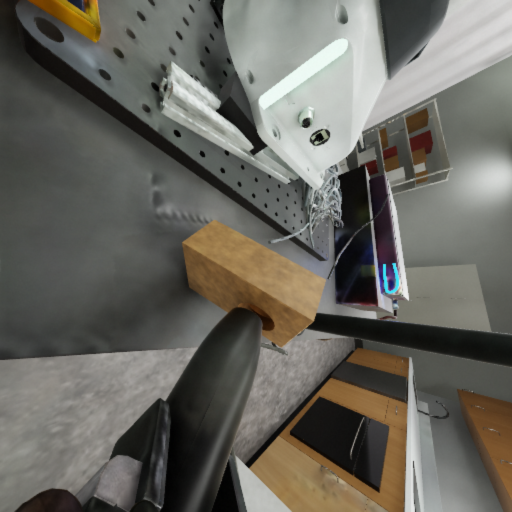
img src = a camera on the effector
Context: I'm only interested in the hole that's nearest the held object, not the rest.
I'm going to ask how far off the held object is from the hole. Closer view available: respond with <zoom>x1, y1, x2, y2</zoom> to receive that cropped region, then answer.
<zoom>70, 232, 350, 512</zoom>
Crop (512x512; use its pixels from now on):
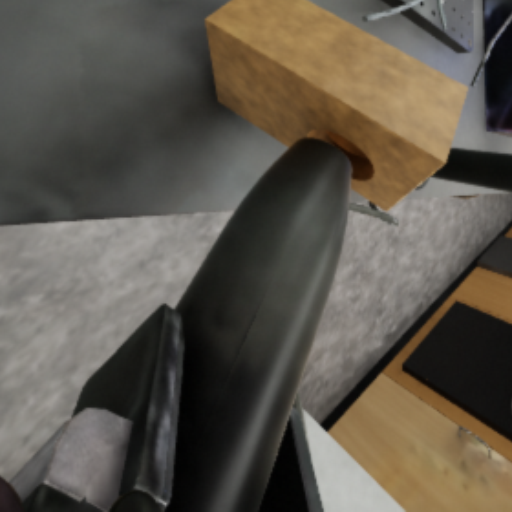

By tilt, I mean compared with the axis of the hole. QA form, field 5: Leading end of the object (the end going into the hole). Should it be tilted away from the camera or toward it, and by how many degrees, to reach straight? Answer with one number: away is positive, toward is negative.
-2°

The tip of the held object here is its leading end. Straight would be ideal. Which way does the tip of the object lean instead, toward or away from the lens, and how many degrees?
Away from the lens, 2°

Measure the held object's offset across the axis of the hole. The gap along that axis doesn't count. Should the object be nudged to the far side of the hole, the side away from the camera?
Yes

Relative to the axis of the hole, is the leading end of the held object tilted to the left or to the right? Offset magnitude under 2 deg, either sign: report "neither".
left

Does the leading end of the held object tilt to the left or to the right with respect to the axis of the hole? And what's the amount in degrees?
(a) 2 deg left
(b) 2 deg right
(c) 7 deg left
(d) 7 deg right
c
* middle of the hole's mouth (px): (339, 155)
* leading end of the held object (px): (324, 154)
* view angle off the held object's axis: 65 deg
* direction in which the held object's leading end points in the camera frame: [0.36, -0.62, 0.69]
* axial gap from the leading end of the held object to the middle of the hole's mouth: 4 mm
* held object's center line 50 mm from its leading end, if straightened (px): (239, 291)
